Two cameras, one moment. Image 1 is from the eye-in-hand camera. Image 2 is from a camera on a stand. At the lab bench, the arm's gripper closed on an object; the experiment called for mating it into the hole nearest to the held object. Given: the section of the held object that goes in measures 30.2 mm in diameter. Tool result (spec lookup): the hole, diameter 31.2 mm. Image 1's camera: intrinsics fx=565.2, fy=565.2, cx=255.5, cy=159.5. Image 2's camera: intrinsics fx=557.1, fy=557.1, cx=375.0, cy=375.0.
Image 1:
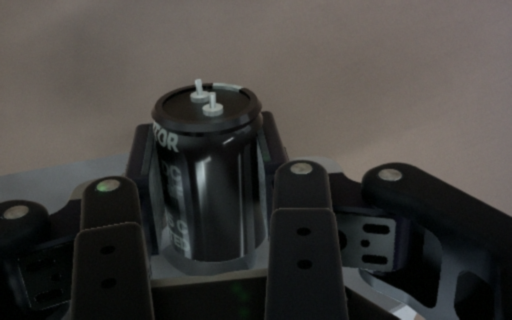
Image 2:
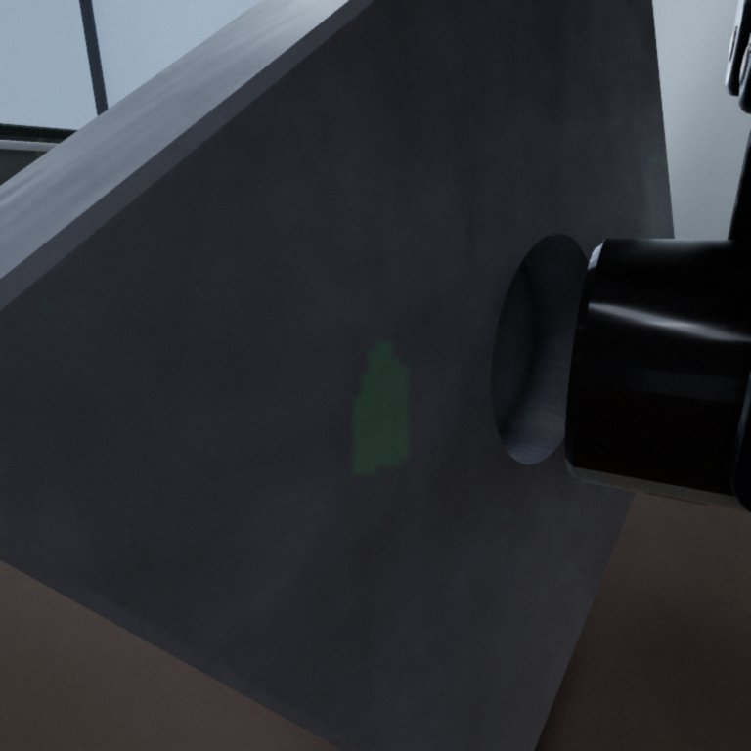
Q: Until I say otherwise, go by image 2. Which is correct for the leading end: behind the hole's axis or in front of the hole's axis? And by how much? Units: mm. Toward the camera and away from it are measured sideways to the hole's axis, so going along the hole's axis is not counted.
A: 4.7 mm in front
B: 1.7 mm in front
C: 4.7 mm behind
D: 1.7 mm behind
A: B
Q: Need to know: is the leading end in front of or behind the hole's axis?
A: In front
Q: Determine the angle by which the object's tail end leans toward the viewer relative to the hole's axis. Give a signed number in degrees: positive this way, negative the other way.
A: -15
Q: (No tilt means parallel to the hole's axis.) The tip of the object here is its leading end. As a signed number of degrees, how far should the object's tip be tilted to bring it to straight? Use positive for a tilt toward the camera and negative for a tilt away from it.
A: -15°
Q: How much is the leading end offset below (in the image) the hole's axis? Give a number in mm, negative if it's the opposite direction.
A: 0.5
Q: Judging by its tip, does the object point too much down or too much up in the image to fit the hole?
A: down
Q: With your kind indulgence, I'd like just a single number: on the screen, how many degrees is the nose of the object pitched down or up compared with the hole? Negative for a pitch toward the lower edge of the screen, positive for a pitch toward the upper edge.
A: -2°
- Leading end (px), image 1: [218, 233]
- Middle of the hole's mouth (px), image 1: [209, 246]
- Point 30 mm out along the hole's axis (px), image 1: [228, 165]
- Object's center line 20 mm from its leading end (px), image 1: [213, 177]
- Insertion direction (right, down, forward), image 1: [-0.22, 0.84, 0.49]
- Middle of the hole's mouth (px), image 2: [550, 351]
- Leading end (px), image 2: [585, 360]
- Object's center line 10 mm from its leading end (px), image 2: [673, 369]
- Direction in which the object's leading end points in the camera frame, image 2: [-0.89, -0.12, 0.44]
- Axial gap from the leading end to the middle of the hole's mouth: 5.5 mm
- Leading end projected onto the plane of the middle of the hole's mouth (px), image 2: [544, 354]
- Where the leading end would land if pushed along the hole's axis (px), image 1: [215, 246]
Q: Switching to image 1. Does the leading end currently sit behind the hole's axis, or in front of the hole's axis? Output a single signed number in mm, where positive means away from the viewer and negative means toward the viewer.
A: 0.4
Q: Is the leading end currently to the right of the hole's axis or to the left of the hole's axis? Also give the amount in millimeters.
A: Right, 1.8 mm
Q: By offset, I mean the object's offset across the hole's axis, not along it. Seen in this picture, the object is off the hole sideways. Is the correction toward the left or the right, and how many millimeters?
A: Toward the left, 1.8 mm
